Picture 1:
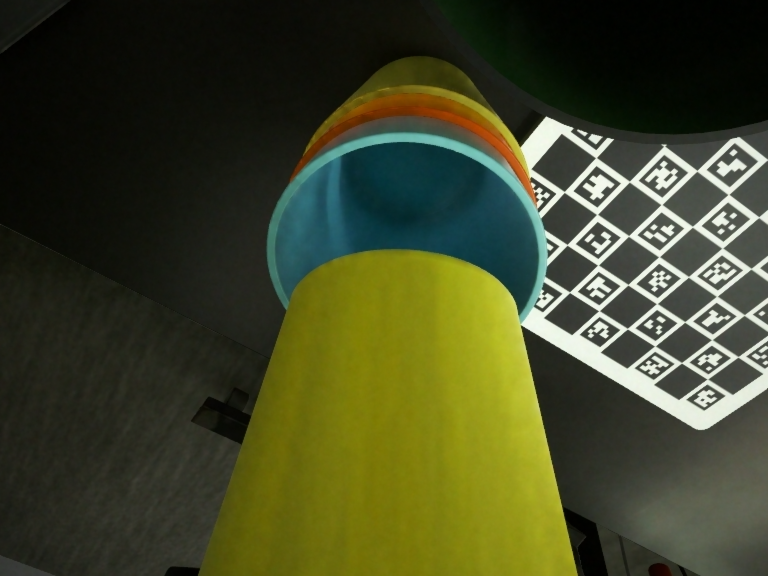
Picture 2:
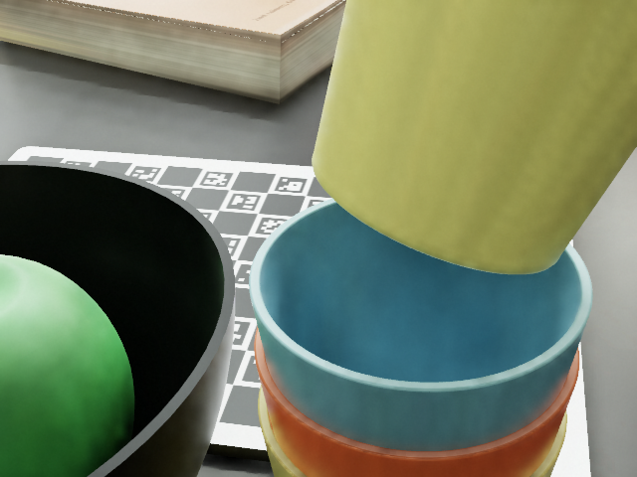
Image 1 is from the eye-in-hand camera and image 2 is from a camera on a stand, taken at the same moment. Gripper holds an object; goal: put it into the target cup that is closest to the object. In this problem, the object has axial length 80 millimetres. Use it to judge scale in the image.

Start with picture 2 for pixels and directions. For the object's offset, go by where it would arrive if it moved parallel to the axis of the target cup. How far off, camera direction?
1.9 mm too far from the camera.

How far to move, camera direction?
1.9 mm toward the camera.

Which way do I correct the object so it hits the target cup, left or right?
left

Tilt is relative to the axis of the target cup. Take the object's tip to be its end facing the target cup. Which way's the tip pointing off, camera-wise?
Toward the camera.

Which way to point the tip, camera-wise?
Away from the camera.

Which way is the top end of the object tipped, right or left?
It's tipped right.
